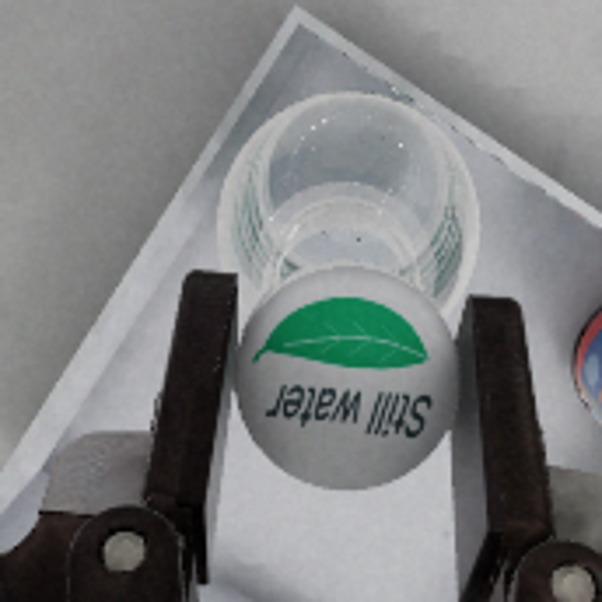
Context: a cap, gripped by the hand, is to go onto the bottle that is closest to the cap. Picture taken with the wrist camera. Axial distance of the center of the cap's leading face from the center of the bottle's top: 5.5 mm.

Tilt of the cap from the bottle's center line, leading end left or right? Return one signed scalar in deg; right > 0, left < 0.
-3

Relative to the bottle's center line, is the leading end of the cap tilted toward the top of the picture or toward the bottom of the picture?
down

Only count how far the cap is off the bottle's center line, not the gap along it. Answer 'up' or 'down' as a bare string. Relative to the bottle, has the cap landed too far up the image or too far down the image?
down

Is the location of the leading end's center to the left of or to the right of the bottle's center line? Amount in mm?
0.7 mm right
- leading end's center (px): x=344, y=365
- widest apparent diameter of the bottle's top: 163 px
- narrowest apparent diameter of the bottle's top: 157 px
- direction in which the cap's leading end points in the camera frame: [0.00, -0.07, 1.00]
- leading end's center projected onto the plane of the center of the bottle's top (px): x=345, y=355
